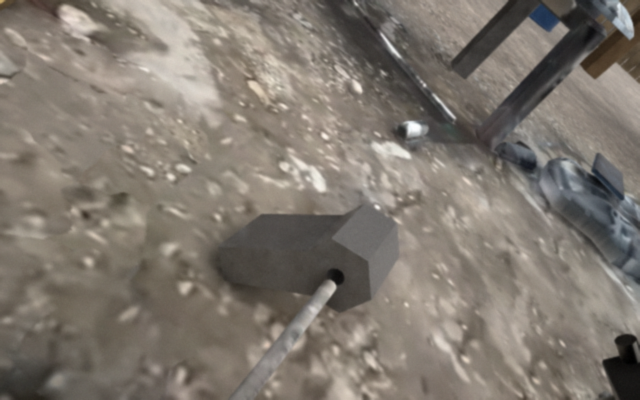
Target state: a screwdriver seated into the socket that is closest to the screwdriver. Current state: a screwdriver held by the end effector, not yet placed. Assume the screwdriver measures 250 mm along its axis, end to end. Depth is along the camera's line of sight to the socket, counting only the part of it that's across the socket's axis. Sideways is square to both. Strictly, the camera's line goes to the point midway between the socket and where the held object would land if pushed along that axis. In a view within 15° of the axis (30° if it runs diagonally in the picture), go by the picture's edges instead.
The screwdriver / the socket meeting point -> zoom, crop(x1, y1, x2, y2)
crop(270, 260, 370, 360)
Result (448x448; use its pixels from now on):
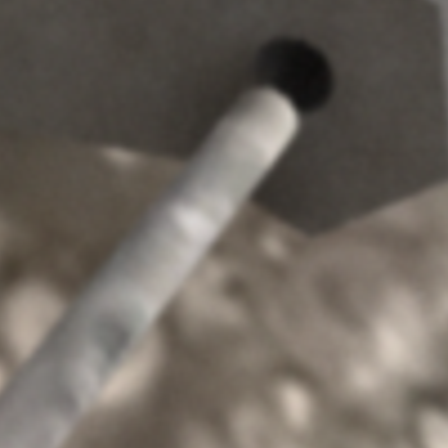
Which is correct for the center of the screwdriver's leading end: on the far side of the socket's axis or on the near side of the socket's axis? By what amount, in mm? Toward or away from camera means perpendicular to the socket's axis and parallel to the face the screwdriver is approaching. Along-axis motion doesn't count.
Far side, 5 mm
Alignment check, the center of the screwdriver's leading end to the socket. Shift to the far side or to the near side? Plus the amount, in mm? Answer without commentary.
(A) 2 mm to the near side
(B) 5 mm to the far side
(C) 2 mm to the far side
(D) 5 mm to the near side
D
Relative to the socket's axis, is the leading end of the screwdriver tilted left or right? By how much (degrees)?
0 degrees
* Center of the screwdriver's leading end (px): (267, 116)
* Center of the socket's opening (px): (293, 75)
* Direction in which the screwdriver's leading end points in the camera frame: [0.39, -0.33, 0.86]
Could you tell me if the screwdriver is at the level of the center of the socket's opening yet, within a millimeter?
No
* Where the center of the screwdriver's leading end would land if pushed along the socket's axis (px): (276, 104)
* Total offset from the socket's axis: 5 mm
